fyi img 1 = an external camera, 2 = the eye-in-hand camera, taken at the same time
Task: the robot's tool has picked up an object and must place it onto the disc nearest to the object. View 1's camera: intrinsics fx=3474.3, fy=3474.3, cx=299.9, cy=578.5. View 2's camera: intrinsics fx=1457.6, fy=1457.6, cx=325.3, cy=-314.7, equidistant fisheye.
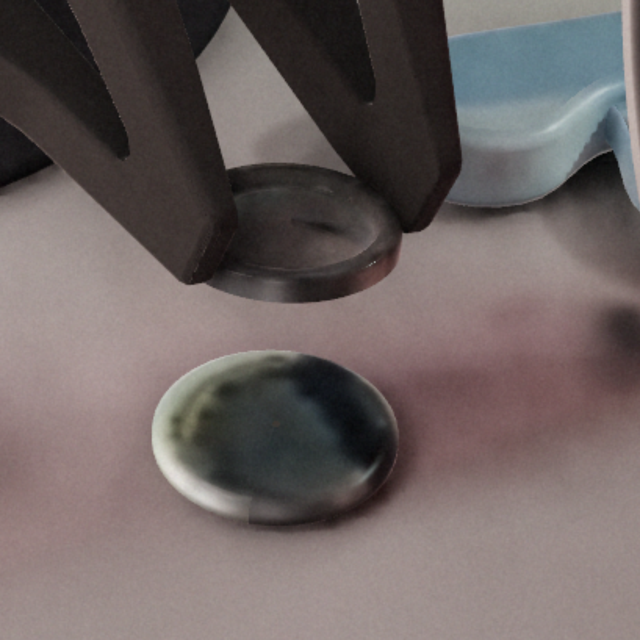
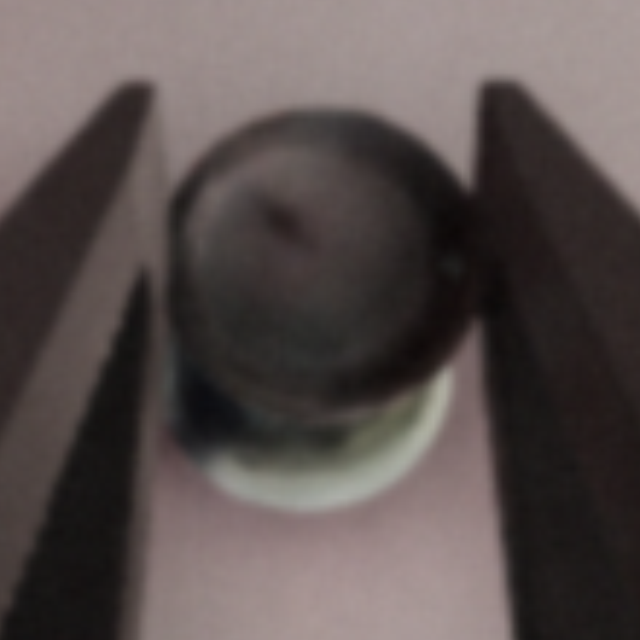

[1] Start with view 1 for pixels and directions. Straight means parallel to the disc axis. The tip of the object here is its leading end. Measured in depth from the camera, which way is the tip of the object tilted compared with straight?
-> Toward the camera
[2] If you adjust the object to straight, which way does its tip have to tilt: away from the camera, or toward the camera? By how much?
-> Away from the camera, 8 degrees
